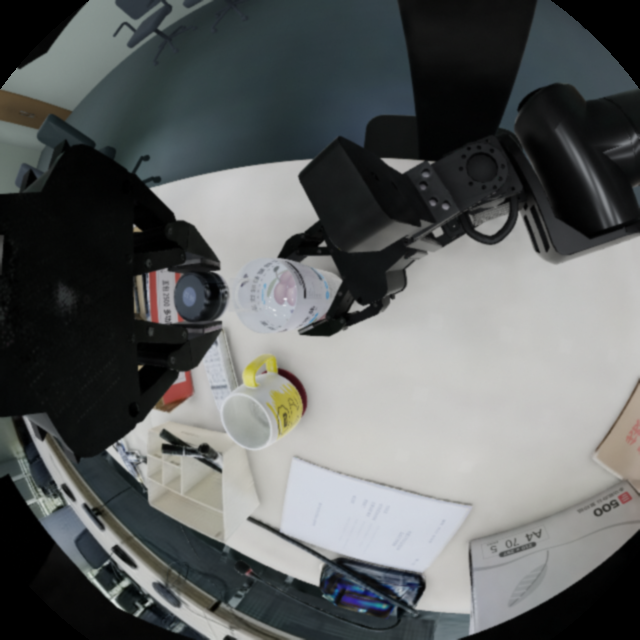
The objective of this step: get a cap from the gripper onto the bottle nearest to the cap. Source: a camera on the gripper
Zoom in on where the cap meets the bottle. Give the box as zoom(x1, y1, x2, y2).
zoom(160, 260, 260, 360)
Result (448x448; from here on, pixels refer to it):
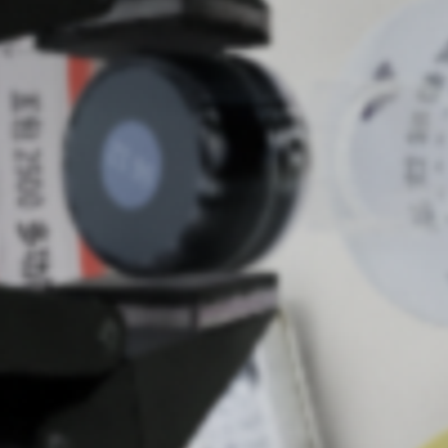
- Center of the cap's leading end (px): (226, 162)
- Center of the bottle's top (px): (332, 156)
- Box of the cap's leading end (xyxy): [148, 53, 313, 272]
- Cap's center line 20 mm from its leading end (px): (132, 163)
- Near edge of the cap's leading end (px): (313, 162)
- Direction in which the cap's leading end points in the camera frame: [0.29, -0.08, 0.95]
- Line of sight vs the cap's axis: 40°
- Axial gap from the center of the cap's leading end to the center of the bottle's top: 23.2 mm
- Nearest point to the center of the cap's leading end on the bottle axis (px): (234, 156)
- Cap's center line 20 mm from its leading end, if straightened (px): (126, 163)
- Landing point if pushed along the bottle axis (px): (324, 161)
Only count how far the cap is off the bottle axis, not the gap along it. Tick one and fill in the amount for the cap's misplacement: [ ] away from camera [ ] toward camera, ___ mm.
Away from camera, 1.7 mm
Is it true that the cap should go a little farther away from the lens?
No
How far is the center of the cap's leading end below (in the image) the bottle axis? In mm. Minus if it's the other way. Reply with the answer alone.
0.8
